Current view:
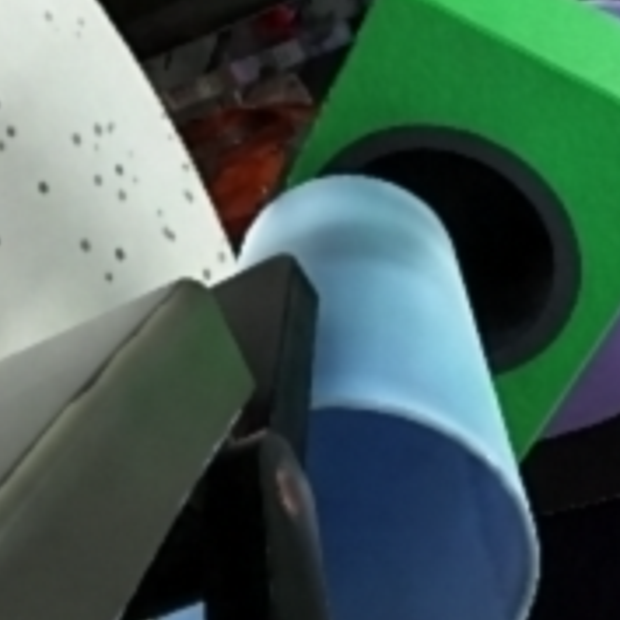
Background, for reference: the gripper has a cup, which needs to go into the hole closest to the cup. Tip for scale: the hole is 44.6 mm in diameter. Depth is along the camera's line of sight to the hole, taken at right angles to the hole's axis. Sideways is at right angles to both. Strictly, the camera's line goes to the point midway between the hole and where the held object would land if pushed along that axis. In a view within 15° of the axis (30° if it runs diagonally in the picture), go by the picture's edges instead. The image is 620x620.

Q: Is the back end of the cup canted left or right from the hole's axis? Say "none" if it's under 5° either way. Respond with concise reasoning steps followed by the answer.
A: Leading end at (348, 269)
50 mm back along its center line: (340, 473)
If it were straight, that would be at (246, 465)
The difference has a component of 88.8 px right
At about 7.51 px/mm, that's 88.8 / 7.51 = 11.8 mm
Its back end leans asin(11.8 / 50) = 14° that way, so its leading end points left
=> right

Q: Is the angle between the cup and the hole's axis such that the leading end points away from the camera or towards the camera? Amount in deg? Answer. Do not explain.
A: away, 5°

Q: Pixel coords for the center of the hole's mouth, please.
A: (435, 256)

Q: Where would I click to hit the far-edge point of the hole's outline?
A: (394, 344)

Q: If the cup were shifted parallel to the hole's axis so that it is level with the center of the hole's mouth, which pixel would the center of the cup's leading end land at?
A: (369, 227)
